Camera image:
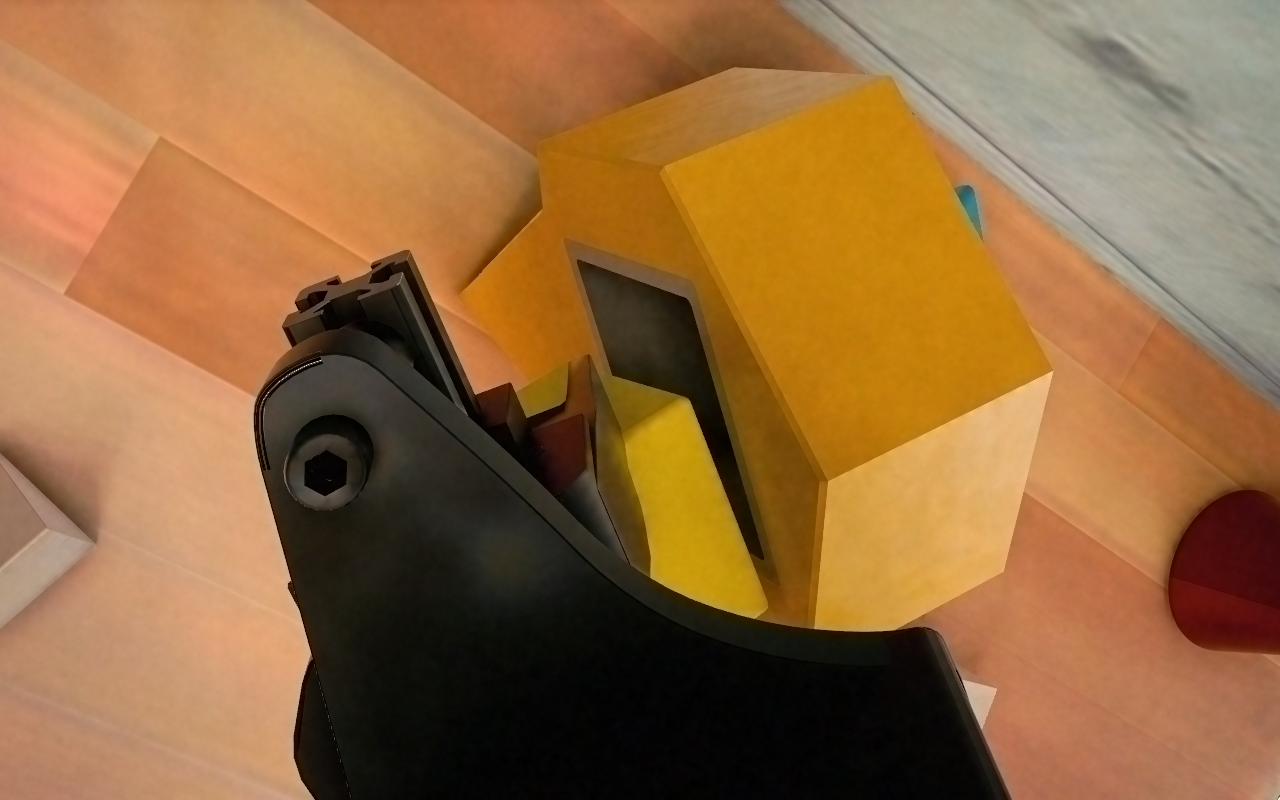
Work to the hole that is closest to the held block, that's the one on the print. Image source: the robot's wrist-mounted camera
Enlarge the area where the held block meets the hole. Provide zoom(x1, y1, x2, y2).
zoom(440, 80, 1160, 800)
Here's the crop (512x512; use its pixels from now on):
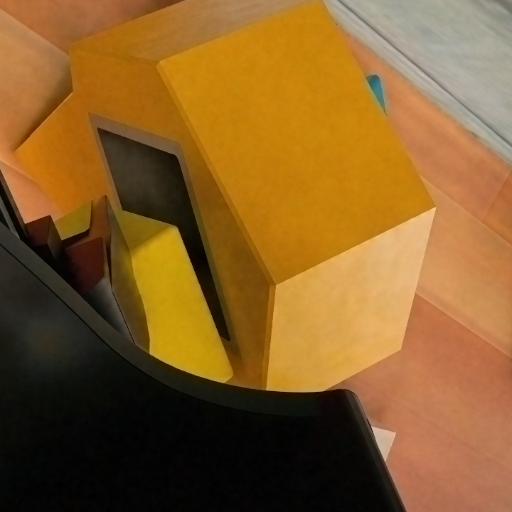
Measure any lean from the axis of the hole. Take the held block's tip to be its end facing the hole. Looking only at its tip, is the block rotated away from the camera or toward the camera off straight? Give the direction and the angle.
Away from the camera, 5°
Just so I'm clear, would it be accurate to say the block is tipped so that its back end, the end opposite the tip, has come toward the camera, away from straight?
Yes
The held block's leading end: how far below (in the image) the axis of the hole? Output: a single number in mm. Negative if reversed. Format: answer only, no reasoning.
+8.6
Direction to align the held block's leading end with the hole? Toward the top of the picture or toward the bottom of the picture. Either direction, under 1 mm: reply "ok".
up
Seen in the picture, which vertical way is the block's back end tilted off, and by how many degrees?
Down, 7°
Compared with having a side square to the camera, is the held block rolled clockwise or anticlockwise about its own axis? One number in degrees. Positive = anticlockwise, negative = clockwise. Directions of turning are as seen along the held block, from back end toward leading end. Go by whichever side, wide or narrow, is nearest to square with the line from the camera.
-27
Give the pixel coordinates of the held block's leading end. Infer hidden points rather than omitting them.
[161, 284]
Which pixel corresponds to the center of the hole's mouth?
[160, 229]
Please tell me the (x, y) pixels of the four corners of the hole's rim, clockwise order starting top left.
[96, 126], [177, 155], [231, 343], [147, 289]
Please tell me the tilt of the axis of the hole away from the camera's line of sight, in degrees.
71 degrees
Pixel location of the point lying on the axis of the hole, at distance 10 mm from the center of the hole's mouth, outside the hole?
[110, 252]
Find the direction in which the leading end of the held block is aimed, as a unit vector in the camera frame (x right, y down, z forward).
[0.79, -0.48, 0.39]
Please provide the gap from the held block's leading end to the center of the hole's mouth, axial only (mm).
4.3 mm
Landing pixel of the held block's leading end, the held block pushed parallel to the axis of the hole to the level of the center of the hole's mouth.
[182, 274]
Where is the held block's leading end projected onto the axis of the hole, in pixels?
[139, 239]
